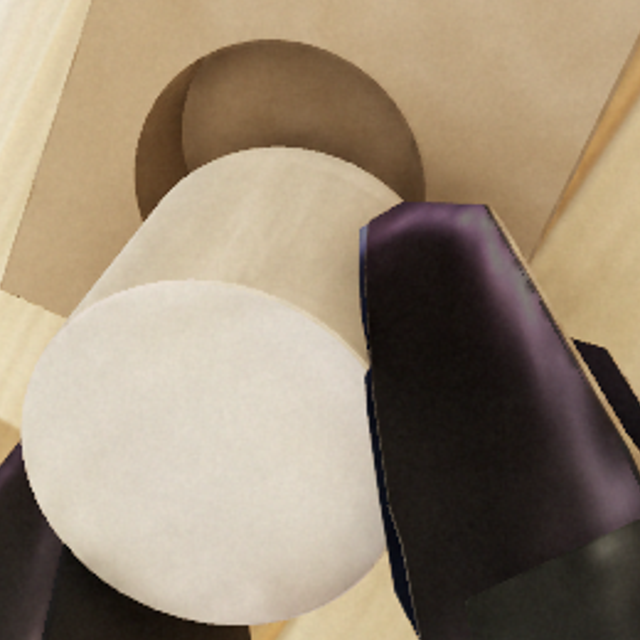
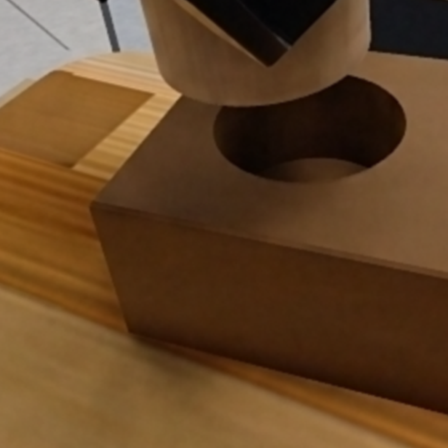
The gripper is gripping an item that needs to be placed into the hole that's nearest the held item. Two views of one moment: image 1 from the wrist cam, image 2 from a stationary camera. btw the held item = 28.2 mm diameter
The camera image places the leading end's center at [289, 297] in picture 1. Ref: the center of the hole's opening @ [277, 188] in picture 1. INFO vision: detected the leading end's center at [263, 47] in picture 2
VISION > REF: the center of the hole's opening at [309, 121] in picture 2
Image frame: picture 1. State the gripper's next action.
Tilt the item's rear end 2.8 degrees up in the image, pivoting on its leading end. Shift the item 4 mm left and 6 mm up in the image. Then guide it straight in.
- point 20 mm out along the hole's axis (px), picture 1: [229, 254]
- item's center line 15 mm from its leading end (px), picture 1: [254, 371]
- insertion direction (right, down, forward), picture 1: [0.16, -0.38, 0.91]
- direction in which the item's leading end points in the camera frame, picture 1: [0.15, -0.43, 0.89]
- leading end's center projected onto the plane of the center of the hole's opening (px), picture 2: [273, 140]
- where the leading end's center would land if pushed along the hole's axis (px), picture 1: [319, 244]
